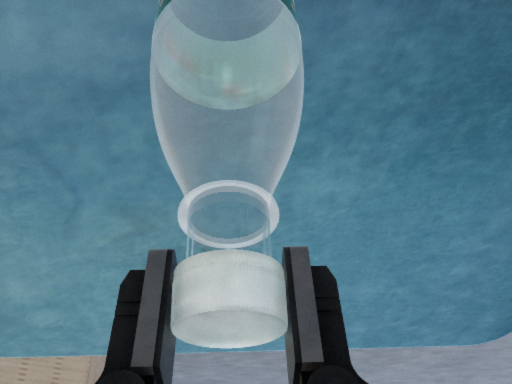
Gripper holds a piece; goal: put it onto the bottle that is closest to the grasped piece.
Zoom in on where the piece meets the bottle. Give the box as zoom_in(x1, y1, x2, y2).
zoom_in(160, 220, 320, 380)
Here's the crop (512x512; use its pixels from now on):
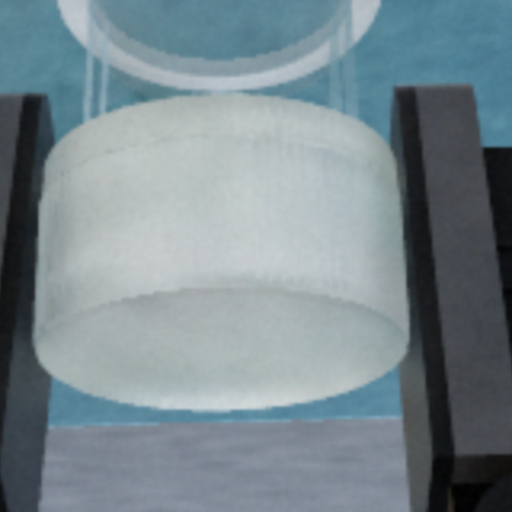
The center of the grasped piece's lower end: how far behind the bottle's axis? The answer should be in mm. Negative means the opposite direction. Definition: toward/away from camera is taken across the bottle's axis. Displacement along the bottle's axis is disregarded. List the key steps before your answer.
Leading end at x=220, y=171, bottle at x=220, y=140
Gap along the axis ≈ 4.5 mm
Pushed straight on, it lands at x=220, y=129
Its miss has a component of 11.8 px toward the viewer
Scale that way ≈ 6.54 px/mm
Offset = 11.8 / 6.54 = 1.8 mm
=> -1.8
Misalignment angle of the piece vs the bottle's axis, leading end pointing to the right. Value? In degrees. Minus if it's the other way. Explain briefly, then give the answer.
Leading end at x=220, y=171
10 mm back along its center line: x=222, y=280
If it were straight, that would be at x=221, y=271
The difference has a component of 0.7 px to the right
At about 11.94 px/mm, that's 0.7 / 11.94 = 0.1 mm
Its rear end leans asin(0.1 / 10) = 1° that way, so its leading end points to the left
=> -1
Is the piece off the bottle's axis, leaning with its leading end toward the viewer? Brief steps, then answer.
If it were straight, the piece would be seen about 56° from end-on
It's seen about 66° from end-on
Its rear end leans 66 - 56 = 10° away from the viewer, so its leading end points toward the viewer
=> yes
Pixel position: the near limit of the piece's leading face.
x=220, y=92
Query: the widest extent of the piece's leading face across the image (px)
351
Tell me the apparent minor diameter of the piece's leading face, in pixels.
145
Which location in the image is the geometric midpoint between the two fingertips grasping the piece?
x=222, y=207
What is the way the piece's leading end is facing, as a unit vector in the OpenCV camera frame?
[-0.03, -0.84, 0.53]
